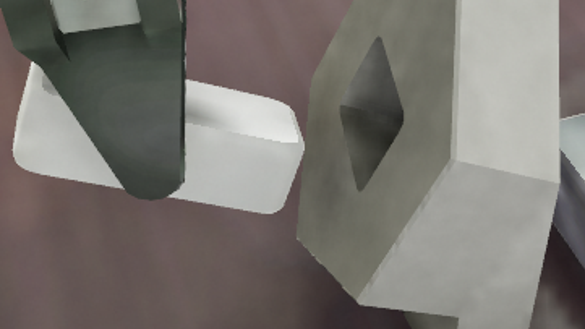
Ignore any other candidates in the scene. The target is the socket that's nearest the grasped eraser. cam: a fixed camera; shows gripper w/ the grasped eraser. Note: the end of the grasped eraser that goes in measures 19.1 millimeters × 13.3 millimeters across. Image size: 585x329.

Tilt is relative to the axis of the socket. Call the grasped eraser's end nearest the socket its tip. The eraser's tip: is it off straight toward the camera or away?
Toward, by 4°.
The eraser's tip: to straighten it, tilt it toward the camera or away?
Away, by 4°.
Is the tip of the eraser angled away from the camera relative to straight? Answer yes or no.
no
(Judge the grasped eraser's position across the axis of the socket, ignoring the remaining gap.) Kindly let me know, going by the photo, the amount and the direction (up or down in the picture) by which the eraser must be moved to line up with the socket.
Up, 10.6 mm
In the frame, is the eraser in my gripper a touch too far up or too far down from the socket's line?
down
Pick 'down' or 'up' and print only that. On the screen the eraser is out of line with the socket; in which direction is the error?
down
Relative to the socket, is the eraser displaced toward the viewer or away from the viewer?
Away from the viewer
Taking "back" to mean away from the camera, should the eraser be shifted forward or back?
forward
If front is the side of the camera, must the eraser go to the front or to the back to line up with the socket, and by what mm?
To the front, 9.5 mm.
